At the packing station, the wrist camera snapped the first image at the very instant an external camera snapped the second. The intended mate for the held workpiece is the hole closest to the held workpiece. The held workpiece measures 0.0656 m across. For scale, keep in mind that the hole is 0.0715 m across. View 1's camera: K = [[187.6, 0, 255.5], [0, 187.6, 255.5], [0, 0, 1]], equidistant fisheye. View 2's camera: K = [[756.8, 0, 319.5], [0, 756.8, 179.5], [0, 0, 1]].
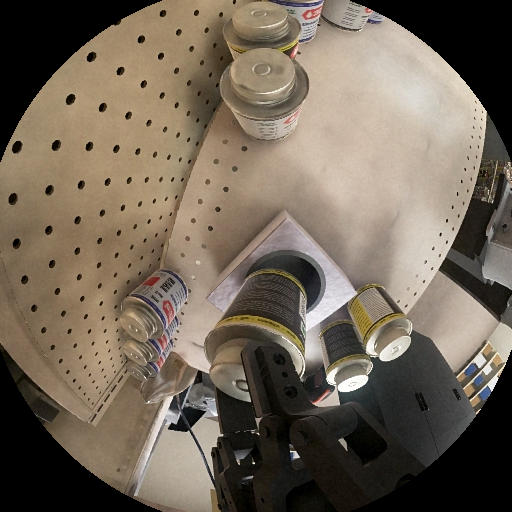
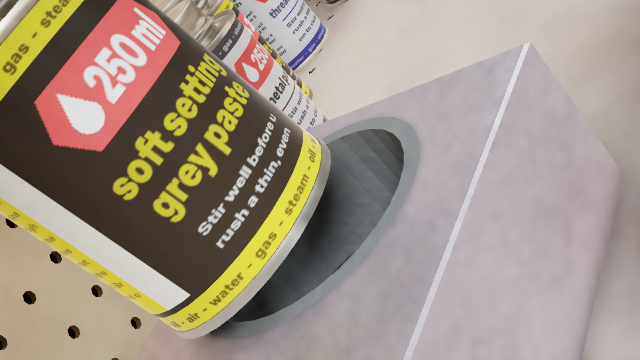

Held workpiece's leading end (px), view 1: [272, 299]
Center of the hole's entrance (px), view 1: [285, 288]
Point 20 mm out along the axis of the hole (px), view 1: [286, 300]
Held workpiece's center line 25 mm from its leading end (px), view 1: [267, 314]
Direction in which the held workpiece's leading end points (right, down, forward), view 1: [0.23, -0.31, 0.92]
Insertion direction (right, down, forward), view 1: [0.10, -0.37, 0.92]
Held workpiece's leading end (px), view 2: [250, 235]
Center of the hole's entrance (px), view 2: [302, 219]
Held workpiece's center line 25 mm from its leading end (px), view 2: [178, 181]
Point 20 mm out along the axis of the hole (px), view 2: [255, 172]
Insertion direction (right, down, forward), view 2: [0.63, 0.67, 0.40]
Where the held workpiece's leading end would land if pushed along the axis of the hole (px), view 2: [272, 256]
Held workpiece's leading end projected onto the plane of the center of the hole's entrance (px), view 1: [272, 294]
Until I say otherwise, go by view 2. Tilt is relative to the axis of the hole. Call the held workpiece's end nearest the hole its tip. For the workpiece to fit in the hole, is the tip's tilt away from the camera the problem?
No
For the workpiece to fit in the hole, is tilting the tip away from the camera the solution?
Yes
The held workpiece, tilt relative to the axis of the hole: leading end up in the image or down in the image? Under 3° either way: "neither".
Up
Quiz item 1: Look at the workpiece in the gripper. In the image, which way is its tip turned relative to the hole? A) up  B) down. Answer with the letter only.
A
